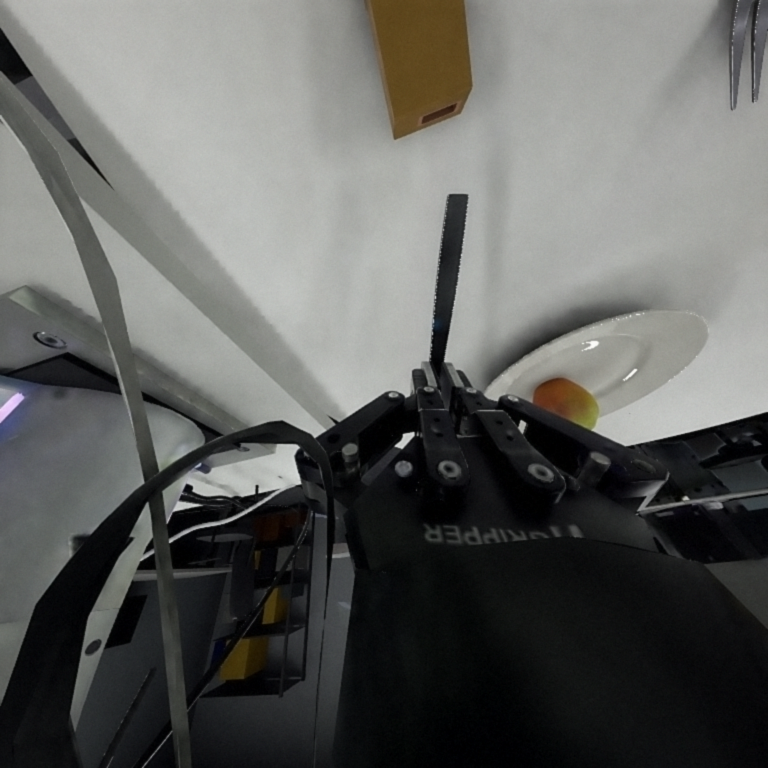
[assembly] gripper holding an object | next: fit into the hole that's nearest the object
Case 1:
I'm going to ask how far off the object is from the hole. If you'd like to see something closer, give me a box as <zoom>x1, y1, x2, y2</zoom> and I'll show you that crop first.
<zoom>280, 30, 580, 330</zoom>
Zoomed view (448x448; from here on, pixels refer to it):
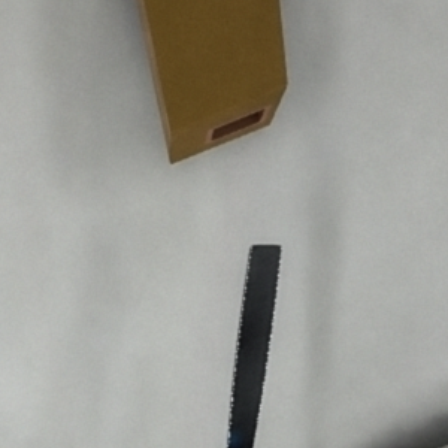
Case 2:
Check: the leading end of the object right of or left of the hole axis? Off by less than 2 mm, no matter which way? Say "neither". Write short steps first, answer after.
Leading end at (265, 245), hole at (237, 125)
Gap along the axis ≈ 31.2 mm
Pushed straight in, it lands at (248, 119)
Its miss has a component of 13.3 px right
Scale that way ≈ 3.9 px/mm
Offset = 13.3 / 3.9 = 3.4 mm
Final answer: Right
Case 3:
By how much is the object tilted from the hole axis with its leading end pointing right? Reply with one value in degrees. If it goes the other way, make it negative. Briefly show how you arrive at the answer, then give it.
Leading end at (265, 245)
50 mm back along its center line: (245, 404)
If it were straight, that would be at (286, 400)
The difference has a component of 41.4 px left
At about 2.75 px/mm, that's 41.4 / 2.75 = 15.1 mm
Its back end leans asin(15.1 / 50) = 18° that way, so its leading end points right
Final answer: 18
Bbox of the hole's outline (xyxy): [210, 108, 265, 141]
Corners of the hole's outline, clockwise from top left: (213, 129), (265, 108), (259, 121), (210, 141)
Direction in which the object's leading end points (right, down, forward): [0.01, -0.88, -0.48]
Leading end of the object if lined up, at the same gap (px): (255, 249)
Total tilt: 18°
